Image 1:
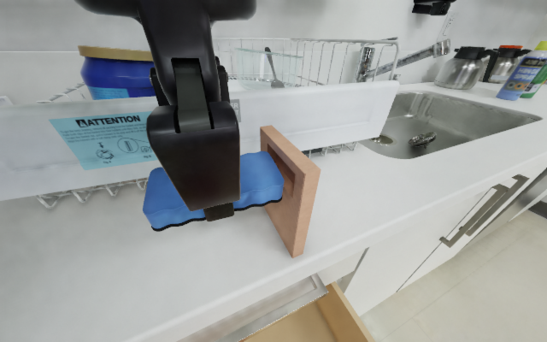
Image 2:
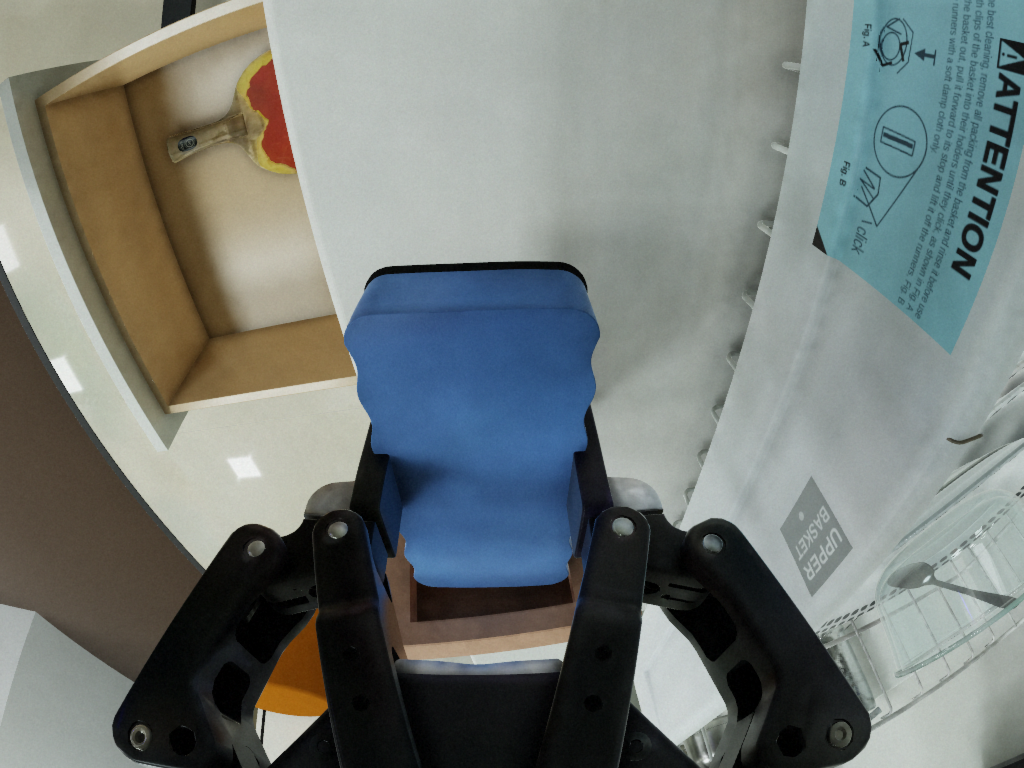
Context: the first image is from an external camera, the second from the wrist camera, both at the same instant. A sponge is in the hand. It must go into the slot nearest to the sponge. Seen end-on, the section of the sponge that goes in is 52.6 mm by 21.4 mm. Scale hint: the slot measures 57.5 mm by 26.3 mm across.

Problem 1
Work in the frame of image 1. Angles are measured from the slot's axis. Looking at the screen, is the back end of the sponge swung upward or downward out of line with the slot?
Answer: upward
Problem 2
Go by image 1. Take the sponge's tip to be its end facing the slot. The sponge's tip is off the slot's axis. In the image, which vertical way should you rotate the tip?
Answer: Up
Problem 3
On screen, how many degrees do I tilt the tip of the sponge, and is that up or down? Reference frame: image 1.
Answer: 3°, up
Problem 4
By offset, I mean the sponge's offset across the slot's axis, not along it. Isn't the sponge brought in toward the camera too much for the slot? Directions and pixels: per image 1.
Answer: No
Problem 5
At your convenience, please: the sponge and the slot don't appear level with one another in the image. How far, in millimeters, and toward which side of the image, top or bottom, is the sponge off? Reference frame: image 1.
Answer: Toward the bottom, 3.9 mm
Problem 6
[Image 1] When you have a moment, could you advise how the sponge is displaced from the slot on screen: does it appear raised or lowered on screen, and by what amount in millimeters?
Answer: Lowered, 3.9 mm
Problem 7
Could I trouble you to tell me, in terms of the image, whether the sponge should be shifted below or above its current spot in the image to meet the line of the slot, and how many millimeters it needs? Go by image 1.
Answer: Above, 3.9 mm
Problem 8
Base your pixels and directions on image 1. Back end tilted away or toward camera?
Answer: away
